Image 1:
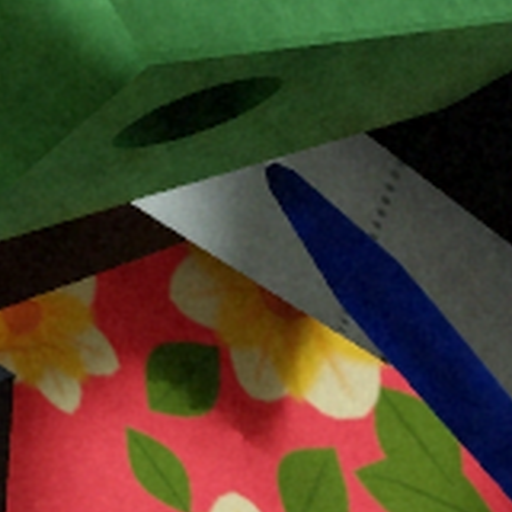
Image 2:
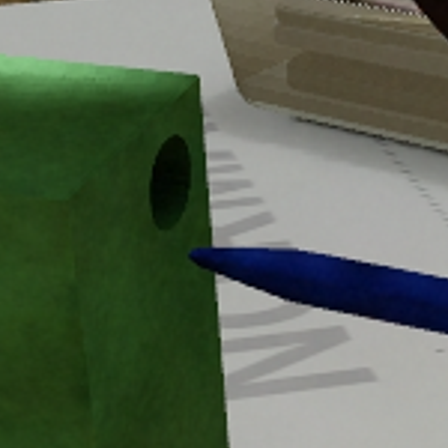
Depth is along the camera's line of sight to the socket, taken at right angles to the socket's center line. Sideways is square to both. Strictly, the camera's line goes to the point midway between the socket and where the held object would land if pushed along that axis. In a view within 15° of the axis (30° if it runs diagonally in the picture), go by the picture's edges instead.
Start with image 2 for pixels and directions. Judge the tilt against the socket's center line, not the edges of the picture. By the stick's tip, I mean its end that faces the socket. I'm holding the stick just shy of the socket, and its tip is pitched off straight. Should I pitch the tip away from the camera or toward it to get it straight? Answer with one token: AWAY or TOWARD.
AWAY

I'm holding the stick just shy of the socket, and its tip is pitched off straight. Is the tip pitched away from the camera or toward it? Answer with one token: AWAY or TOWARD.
TOWARD

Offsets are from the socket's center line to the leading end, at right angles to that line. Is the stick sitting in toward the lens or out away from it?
in

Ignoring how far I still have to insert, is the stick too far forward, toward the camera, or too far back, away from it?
It's too far forward.

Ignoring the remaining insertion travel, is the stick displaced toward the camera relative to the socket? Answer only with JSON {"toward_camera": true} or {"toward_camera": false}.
{"toward_camera": true}

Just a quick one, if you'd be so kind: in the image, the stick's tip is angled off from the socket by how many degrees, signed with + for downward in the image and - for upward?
-3°

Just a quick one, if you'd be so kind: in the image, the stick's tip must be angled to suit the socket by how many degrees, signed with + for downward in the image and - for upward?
+3°

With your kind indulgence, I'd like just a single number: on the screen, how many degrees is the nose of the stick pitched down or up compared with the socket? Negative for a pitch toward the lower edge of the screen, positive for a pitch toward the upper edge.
+3°

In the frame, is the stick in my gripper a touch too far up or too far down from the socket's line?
down
